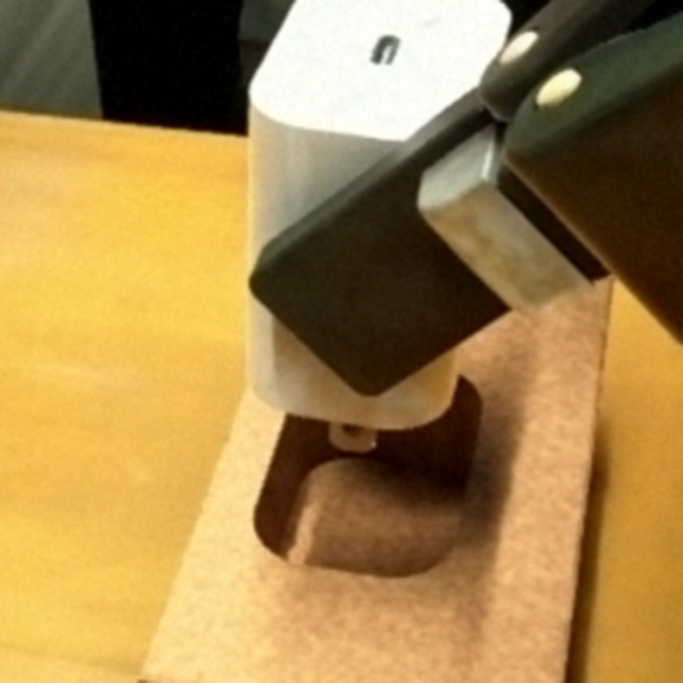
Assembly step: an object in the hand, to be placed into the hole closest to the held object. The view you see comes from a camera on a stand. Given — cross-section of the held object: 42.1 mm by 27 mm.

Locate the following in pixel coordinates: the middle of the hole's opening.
[371, 458]

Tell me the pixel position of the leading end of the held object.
[360, 420]

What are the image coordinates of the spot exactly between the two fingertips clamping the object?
[337, 240]

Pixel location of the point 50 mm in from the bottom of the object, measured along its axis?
[382, 105]

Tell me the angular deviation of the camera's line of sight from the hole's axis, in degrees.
45 degrees

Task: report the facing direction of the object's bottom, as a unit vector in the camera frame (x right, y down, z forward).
[-0.01, 0.81, 0.58]

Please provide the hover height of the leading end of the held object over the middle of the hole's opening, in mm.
7.9 mm

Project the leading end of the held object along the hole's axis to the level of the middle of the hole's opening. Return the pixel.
[360, 459]

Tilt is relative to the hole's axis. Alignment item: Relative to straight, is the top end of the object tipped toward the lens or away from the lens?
The top end is tipped 5° away from the lens.

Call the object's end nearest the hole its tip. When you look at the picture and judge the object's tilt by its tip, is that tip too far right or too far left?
The tip is too far left.

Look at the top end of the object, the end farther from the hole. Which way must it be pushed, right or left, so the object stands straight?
Left
